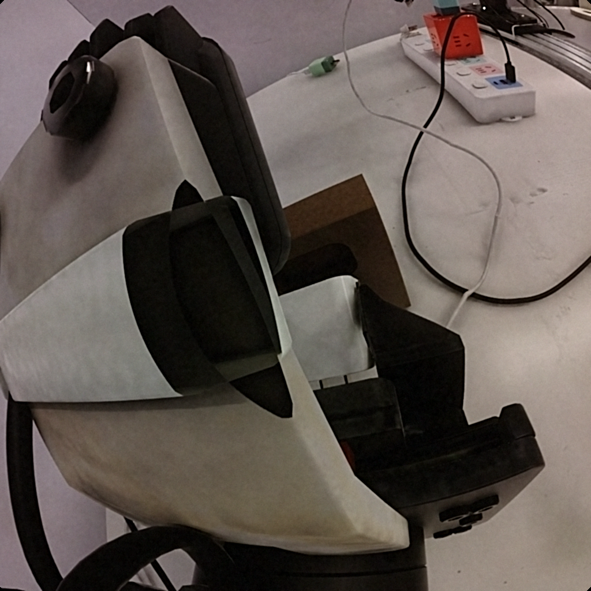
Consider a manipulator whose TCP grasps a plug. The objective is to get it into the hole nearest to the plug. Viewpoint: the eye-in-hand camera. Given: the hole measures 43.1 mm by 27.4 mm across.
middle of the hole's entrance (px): (312, 271)
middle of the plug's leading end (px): (314, 291)
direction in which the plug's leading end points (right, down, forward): [-0.21, -0.95, 0.23]
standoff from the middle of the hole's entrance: 6.5 mm
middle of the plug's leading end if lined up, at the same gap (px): (314, 282)
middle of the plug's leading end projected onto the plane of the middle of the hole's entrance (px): (313, 280)
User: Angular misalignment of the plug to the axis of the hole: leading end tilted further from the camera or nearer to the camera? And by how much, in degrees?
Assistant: nearer, 20 deg
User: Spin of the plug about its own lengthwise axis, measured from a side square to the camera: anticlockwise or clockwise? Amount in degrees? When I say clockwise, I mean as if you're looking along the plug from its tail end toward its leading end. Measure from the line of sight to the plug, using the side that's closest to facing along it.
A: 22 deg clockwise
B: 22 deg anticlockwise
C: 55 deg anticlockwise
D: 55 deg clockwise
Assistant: B
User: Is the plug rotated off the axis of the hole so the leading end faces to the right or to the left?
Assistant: left
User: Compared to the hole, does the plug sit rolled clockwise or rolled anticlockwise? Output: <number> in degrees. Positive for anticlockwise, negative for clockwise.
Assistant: +4
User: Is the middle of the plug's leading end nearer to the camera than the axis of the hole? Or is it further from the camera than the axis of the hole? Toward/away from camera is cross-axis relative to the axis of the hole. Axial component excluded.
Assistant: further
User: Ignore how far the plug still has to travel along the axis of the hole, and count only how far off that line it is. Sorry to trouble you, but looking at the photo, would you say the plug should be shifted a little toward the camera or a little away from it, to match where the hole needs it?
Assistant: toward
